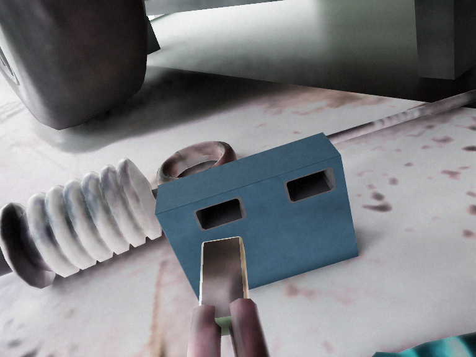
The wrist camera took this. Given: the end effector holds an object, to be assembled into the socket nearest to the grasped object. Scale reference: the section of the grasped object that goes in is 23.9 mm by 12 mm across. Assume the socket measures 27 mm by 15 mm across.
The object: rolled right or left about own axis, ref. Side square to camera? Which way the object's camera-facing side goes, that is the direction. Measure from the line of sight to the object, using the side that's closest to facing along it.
left
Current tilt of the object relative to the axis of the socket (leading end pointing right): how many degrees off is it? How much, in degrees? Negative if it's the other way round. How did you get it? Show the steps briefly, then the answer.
Leading end at (221, 245)
50 mm back along its center line: (232, 322)
If it were straight, that would be at (231, 319)
The difference has a component of 0.1 px right
At about 2.3 px/mm, that's 0.1 / 2.3 = 0.0 mm
Its rear end leans asin(0.0 / 50) = 0° that way
Final answer: 0
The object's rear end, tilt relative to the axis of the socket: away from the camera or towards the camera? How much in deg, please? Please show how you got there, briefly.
If it were straight, the object would be seen about 39° from end-on
It's seen about 42° from end-on
Its rear end leans 42 - 39 = 3° away from the camera, so its leading end points towards the camera
Final answer: away, 3 degrees
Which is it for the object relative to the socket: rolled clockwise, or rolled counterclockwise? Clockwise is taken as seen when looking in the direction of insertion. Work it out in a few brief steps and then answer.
Across its leading end, its midline runs from (203, 249) to (240, 241)
Matched to the socket, that would run from (203, 251) to (239, 240)
So it's rolled about 7° clockwise
Final answer: clockwise
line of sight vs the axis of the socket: 35 degrees
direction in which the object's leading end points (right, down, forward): [-0.13, -0.52, 0.84]
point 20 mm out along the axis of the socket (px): (223, 234)
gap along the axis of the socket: 27.8 mm
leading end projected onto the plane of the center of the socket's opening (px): (217, 216)
